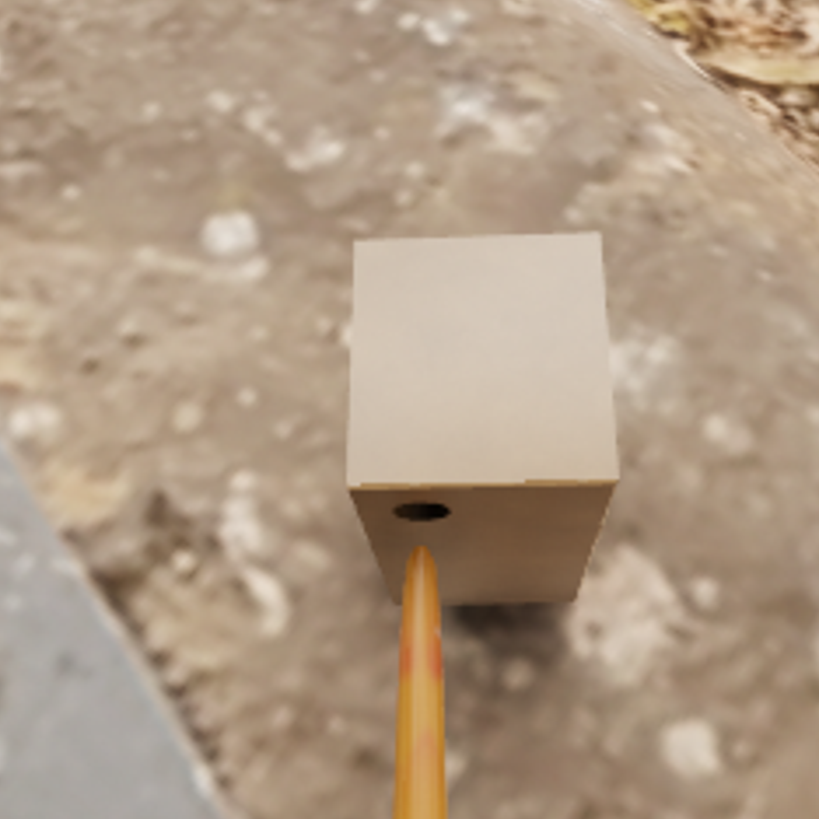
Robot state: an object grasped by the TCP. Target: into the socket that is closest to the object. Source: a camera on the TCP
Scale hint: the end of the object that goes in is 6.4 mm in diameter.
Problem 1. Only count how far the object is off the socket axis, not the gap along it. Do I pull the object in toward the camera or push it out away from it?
Pull it in toward the camera, 7.9 mm.
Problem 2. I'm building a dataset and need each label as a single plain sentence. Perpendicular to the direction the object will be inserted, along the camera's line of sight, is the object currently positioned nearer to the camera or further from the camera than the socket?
It is positioned further from the camera.
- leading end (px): x=421, y=547
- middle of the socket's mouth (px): x=421, y=511
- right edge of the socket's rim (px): x=450, y=511
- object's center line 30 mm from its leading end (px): x=420, y=747
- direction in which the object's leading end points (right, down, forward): [0.00, -0.93, 0.37]
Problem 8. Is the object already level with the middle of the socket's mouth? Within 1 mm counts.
no
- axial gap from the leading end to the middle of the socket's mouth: 3.2 mm
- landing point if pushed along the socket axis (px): x=421, y=527
